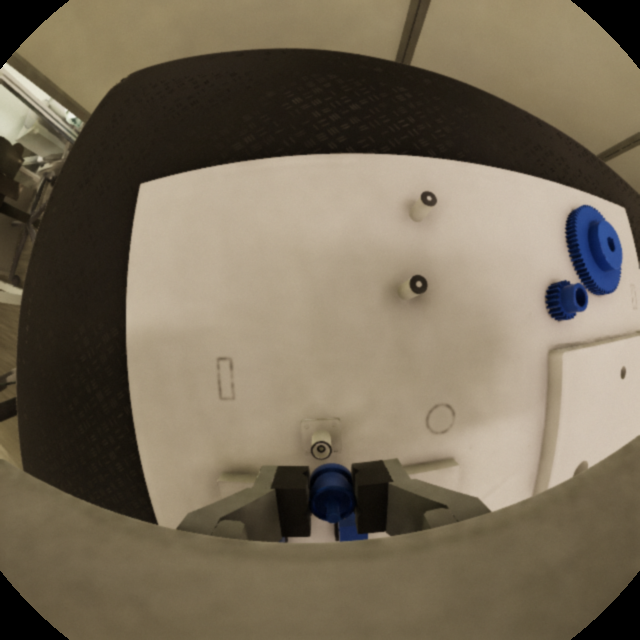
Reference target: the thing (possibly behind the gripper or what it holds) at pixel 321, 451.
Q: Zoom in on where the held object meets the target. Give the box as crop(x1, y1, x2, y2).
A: crop(270, 400, 400, 530)
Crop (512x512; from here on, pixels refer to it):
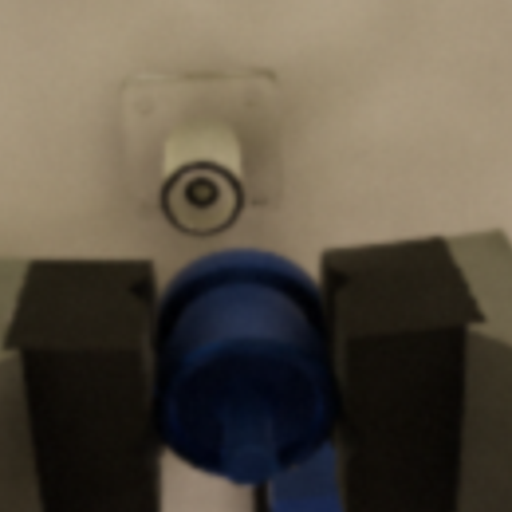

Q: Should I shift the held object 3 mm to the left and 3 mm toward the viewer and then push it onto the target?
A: Yes. It's already straight, so go ahead.

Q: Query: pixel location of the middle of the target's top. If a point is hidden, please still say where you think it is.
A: (202, 200)

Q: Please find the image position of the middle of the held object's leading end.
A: (240, 320)

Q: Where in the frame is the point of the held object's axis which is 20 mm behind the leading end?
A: (248, 452)

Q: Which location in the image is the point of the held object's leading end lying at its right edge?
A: (326, 315)

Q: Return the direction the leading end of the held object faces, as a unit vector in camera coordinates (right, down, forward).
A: [0.01, 0.06, 1.00]

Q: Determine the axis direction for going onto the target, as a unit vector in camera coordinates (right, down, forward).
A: [0.01, 0.07, 1.00]

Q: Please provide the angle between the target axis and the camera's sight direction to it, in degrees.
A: 23.0 degrees

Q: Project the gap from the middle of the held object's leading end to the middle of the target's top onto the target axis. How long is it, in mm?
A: 20 mm

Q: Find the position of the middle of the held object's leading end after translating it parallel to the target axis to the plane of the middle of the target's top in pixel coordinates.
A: (234, 226)
